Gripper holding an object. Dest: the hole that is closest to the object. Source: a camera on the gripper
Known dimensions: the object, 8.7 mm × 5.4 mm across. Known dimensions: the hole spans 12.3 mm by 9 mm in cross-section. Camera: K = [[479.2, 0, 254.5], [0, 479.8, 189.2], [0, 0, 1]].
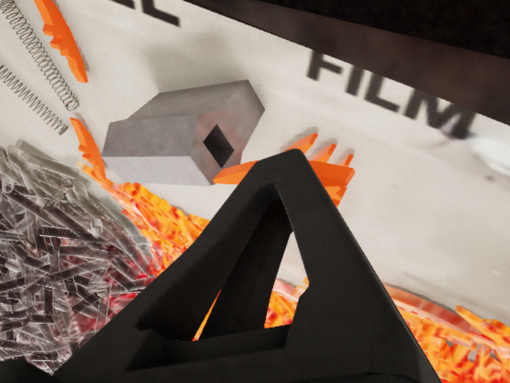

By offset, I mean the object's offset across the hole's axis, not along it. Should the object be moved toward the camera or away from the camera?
away from the camera

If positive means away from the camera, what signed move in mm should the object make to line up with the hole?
+6.2 mm

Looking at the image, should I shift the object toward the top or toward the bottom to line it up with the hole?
Shift it toward the top of the image.

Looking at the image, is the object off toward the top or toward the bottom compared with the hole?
It's off toward the bottom of the image.

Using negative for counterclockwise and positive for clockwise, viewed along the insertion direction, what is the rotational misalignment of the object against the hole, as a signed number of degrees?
+8°

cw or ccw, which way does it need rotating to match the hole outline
ccw

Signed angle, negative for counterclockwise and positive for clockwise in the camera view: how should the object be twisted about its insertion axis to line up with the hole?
-8°

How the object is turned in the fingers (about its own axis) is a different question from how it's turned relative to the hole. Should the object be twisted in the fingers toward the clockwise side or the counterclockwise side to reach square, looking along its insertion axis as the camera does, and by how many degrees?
the counterclockwise side, 12 degrees
